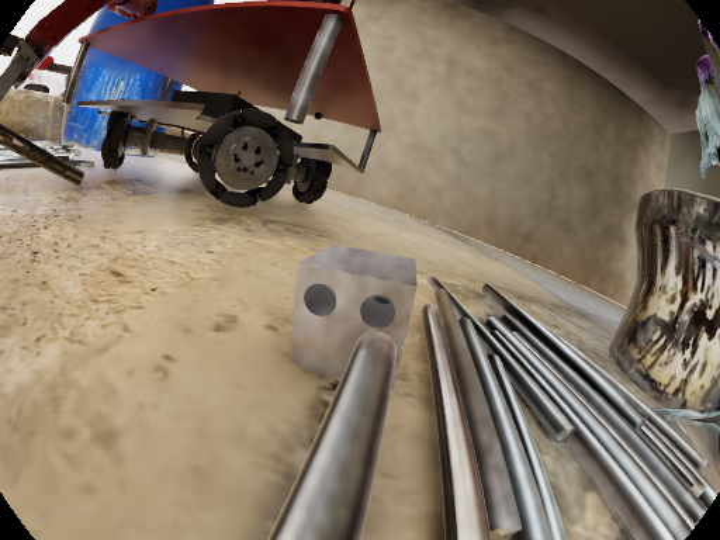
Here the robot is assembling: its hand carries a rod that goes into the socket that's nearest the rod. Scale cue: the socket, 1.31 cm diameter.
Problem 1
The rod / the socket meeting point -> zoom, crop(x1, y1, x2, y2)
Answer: crop(310, 240, 500, 430)
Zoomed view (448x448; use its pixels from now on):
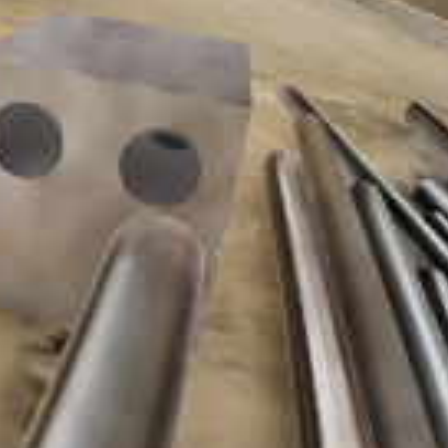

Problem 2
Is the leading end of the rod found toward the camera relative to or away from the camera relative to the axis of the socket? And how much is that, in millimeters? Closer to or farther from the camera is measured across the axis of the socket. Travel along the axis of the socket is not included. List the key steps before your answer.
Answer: Leading end at x=157, y=253, socket at x=159, y=169
Gap along the axis ≈ 23.1 mm
Pushed straight in, it lands at x=174, y=186
Its miss has a component of 12.9 px away from the camera
Scale that way ≈ 5.85 px/mm
Offset = 12.9 / 5.85 = 2.2 mm
=> 2.2 mm away

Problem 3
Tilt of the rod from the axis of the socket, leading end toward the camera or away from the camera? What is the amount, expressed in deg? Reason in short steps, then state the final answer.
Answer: Leading end at x=157, y=253
20 mm back along its center line: x=130, y=346
If it were straight, that would be at x=133, y=341
The difference has a component of 5.4 px away from the camera
At about 7.75 px/mm, that's 5.4 / 7.75 = 0.7 mm
Its back end leans asin(0.7 / 20) = 2° that way, so its leading end points toward the camera
=> 2 deg toward
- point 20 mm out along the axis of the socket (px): x=142, y=222
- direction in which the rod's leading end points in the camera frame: [0.19, -0.24, 0.95]
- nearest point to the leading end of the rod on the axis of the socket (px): x=138, y=232
